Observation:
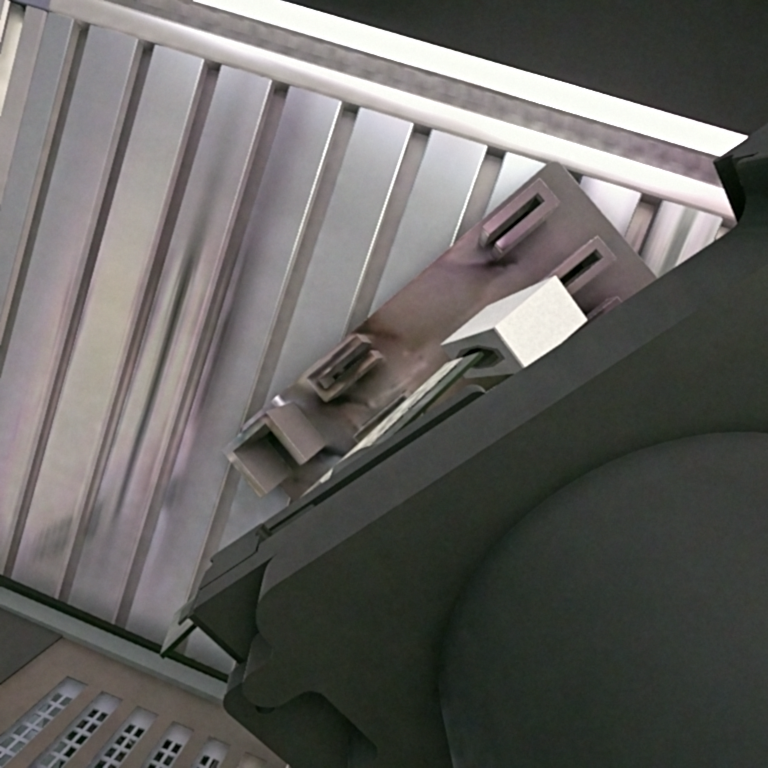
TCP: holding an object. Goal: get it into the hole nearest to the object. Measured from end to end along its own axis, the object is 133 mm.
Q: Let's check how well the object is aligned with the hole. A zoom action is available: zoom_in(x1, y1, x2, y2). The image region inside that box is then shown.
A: zoom_in(350, 300, 610, 560)
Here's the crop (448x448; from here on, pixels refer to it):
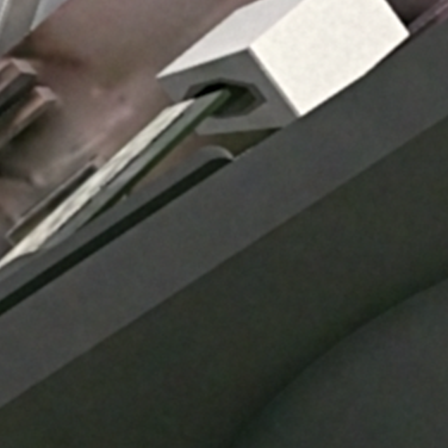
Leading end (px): (193, 103)
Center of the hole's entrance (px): (218, 99)
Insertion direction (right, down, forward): [0.76, -0.62, 0.18]
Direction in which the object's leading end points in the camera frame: [0.71, -0.64, 0.29]
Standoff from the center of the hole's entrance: 10.3 mm
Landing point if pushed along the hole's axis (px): (227, 75)
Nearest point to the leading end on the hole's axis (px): (187, 125)

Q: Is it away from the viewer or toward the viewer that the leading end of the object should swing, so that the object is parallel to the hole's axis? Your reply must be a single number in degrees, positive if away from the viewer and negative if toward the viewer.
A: -6

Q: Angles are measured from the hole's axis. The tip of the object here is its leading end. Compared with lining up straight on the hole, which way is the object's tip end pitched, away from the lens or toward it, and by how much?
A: Away from the lens, 6°

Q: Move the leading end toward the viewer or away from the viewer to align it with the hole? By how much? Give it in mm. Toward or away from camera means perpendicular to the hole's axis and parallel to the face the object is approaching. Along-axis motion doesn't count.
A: 14.2 mm away
